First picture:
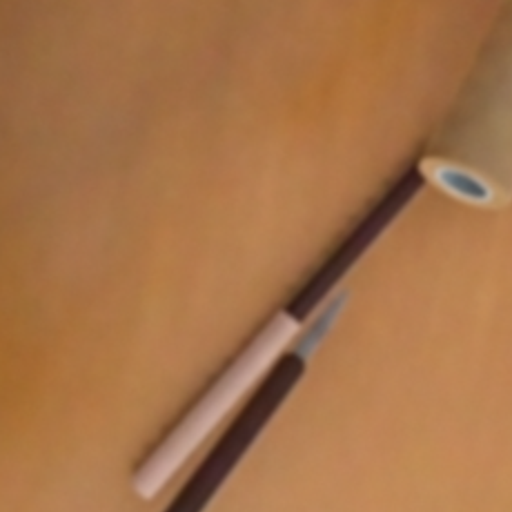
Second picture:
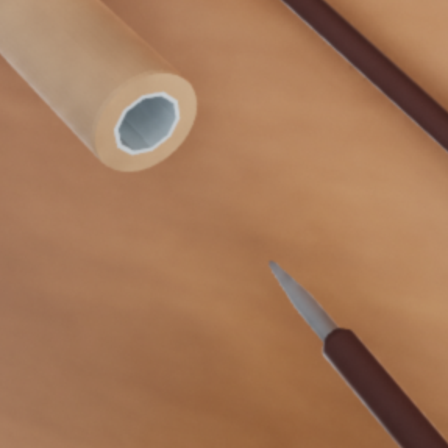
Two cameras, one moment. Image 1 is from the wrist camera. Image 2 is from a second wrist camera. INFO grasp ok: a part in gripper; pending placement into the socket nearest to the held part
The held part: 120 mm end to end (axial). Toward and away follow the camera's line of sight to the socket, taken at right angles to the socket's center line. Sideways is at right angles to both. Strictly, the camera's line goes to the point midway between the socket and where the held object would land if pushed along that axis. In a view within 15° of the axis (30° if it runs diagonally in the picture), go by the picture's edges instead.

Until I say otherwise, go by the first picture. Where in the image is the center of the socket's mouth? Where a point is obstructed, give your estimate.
(463,184)
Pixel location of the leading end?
(348,288)
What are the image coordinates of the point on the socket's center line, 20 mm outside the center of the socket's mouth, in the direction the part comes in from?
(399,317)
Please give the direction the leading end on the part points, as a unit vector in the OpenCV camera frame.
[0.58, -0.76, 0.28]
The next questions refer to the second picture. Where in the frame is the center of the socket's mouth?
(147,123)
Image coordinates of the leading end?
(269,260)
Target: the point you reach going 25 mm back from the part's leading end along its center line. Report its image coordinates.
(419,439)
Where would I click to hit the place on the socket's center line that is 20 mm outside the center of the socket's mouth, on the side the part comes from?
(254,229)
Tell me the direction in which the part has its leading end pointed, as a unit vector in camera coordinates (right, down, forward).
[-0.64, -0.69, 0.35]
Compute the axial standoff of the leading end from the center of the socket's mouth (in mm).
19 mm
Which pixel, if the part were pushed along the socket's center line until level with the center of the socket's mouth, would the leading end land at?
(170,162)
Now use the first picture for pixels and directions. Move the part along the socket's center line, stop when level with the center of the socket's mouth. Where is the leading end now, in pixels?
(412,162)
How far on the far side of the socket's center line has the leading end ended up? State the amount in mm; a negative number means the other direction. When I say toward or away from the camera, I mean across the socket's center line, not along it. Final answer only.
1
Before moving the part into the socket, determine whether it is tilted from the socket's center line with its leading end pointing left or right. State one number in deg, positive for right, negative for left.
10
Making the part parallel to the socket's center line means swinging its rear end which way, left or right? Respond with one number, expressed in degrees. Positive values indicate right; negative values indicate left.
10
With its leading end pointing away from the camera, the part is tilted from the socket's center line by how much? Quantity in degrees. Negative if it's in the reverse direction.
1
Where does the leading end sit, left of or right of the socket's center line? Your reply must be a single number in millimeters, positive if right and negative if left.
-7
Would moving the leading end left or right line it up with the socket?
right
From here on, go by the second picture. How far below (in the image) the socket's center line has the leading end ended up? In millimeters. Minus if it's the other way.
1
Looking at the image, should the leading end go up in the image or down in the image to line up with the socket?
up
